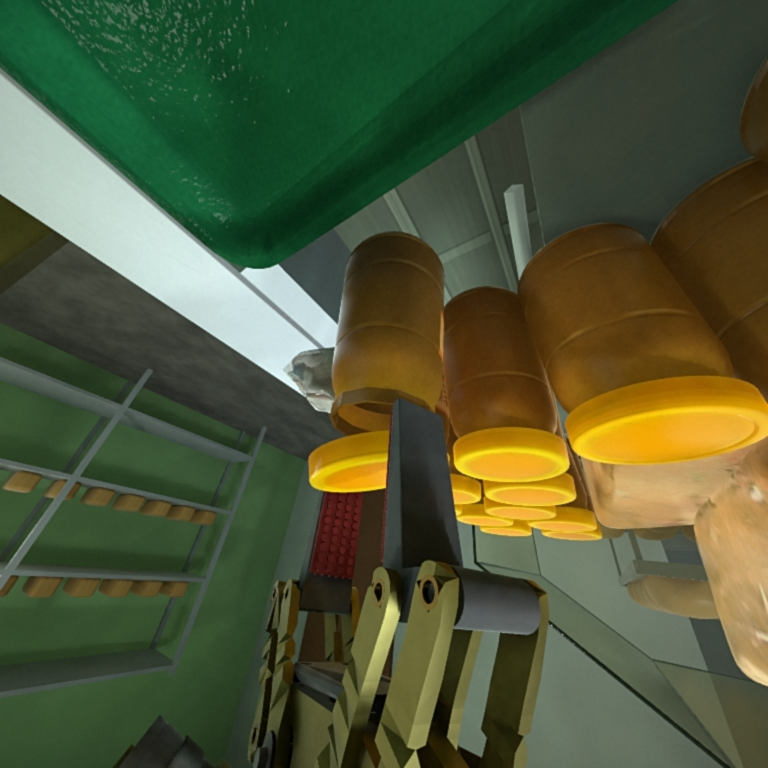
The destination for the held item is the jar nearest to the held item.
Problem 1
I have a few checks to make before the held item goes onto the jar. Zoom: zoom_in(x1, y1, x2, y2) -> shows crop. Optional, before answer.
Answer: zoom_in(280, 310, 490, 520)
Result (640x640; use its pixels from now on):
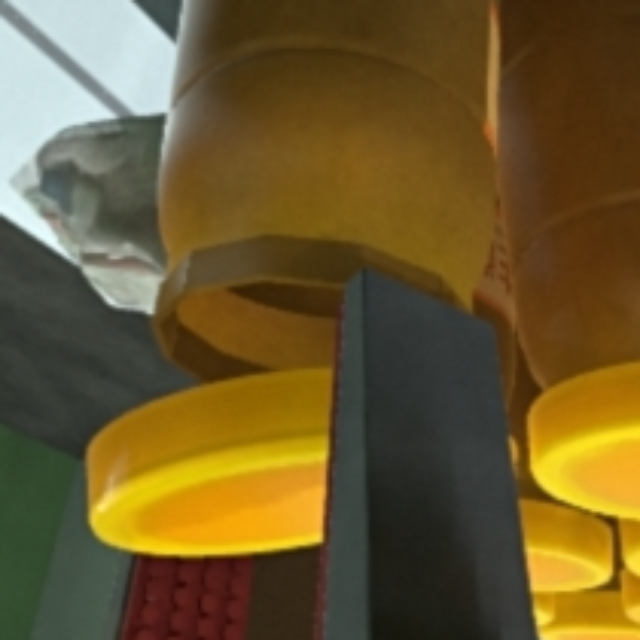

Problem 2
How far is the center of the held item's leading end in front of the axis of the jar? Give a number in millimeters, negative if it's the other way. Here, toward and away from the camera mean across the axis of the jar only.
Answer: -5.9

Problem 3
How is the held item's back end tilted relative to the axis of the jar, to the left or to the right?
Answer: right
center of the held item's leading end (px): (277, 441)
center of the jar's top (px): (310, 357)
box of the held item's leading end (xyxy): [87, 368, 458, 495]
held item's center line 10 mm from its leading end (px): (285, 505)
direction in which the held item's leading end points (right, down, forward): [-0.14, -0.84, 0.52]
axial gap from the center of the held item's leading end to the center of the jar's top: 12.7 mm
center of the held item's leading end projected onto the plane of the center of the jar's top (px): (288, 368)
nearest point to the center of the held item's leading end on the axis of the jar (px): (300, 432)
